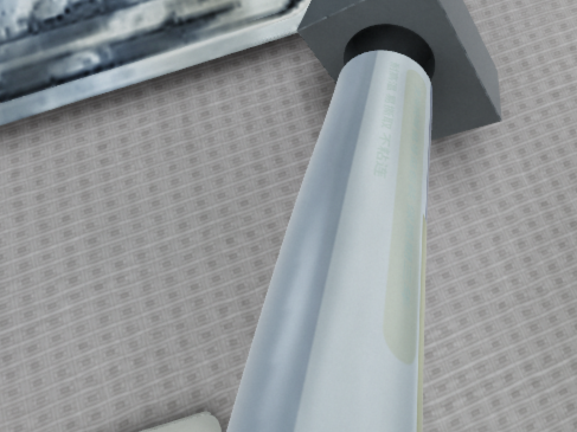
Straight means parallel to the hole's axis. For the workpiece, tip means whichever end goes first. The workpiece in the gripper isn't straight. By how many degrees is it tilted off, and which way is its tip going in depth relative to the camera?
6°, tip away from the camera

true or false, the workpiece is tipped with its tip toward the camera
false

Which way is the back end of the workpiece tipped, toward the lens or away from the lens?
Toward the lens
